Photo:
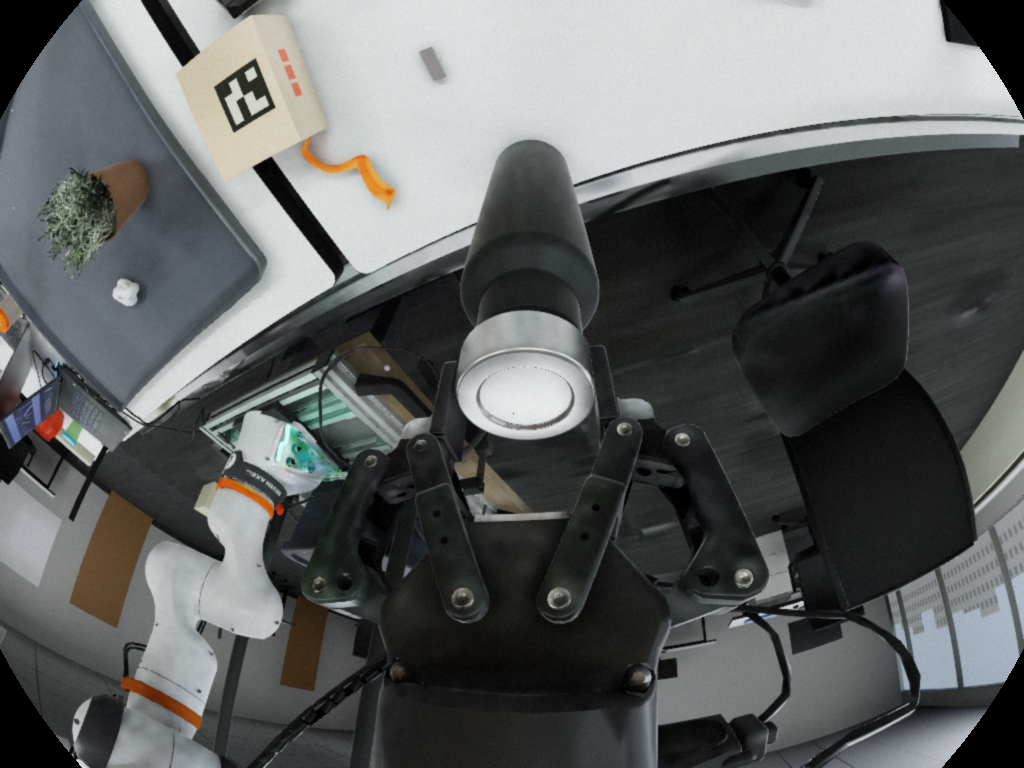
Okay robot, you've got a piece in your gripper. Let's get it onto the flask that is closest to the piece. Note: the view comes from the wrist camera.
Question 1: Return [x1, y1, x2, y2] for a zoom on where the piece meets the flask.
[380, 270, 590, 480]
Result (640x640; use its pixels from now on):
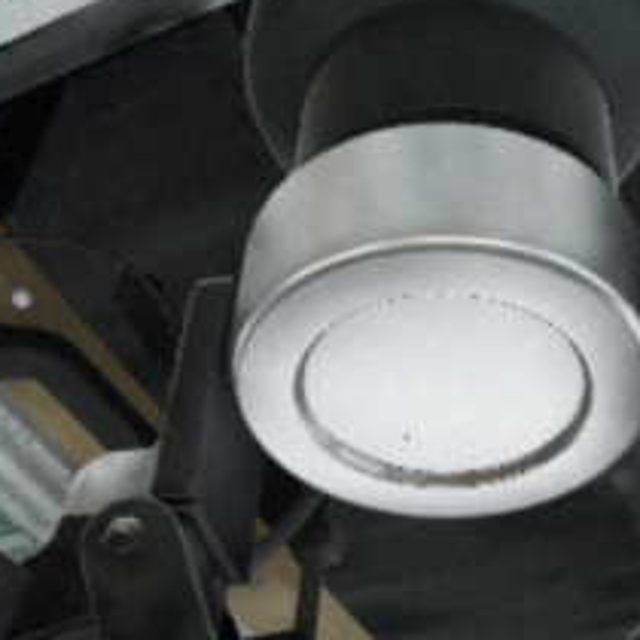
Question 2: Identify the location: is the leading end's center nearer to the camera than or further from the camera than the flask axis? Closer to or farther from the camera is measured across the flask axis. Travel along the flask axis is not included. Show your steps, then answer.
Leading end at (445, 280), flask at (453, 243)
Gap along the axis ≈ 5.3 mm
Pushed straight on, it lands at (446, 255)
Its miss has a component of 12.2 px further from the camera
Scale that way ≈ 5.15 px/mm
Offset = 12.2 / 5.15 = 2.4 mm
=> Further
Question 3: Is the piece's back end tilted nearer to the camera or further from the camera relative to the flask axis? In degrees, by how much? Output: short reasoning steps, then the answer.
If it were straight, the piece would be seen about 44° from end-on
It's seen about 45° from end-on
Its back end leans 45 - 44 = 1° further from the camera, so its leading end points nearer to the camera
=> 1° further
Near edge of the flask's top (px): (456, 103)
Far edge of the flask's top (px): (450, 359)
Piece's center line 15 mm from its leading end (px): (444, 360)
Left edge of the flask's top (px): (282, 240)
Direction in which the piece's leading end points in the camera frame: [0.03, -0.74, 0.67]
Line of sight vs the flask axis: 42°
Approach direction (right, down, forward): [0.04, -0.73, 0.68]
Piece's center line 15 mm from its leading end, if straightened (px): (443, 359)
